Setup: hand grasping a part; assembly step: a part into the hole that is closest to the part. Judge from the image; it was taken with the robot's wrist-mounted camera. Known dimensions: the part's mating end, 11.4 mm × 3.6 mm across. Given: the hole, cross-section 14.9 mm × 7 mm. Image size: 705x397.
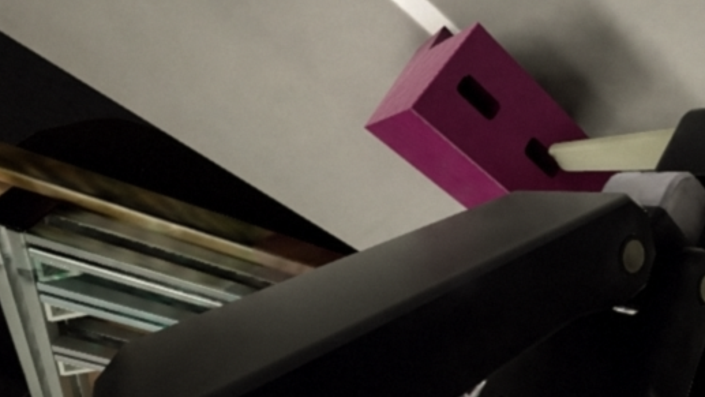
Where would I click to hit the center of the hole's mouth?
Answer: (543, 158)

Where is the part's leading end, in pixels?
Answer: (556, 157)

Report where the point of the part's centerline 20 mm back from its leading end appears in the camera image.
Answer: (600, 154)

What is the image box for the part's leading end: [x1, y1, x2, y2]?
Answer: [546, 144, 566, 170]

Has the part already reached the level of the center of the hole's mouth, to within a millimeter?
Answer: Yes

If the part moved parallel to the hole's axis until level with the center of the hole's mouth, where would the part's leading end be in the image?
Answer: (556, 157)

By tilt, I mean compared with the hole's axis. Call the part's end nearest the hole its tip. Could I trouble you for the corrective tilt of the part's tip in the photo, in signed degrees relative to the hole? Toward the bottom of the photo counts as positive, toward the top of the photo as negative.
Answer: +4°

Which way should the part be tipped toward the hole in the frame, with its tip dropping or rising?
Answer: dropping

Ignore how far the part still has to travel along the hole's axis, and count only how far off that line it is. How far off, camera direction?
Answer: 5 mm too far from the camera.

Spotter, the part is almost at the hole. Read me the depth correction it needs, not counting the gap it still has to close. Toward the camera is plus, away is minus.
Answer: +5 mm
